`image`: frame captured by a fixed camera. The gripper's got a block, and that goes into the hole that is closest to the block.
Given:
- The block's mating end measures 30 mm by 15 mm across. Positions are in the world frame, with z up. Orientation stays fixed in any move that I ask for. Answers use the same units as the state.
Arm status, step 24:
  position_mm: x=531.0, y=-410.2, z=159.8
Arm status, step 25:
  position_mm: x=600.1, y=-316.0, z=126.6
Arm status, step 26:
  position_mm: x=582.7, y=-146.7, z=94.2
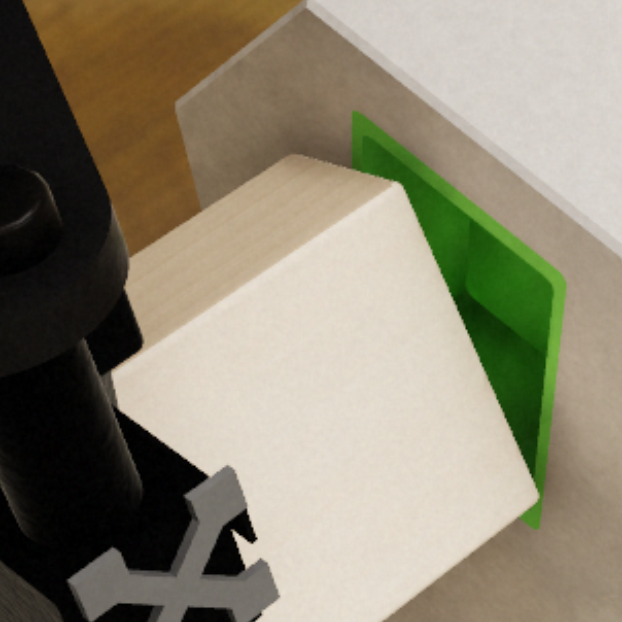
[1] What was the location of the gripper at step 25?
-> x=600.1, y=-316.0, z=126.6
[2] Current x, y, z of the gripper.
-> x=582.7, y=-146.7, z=94.2
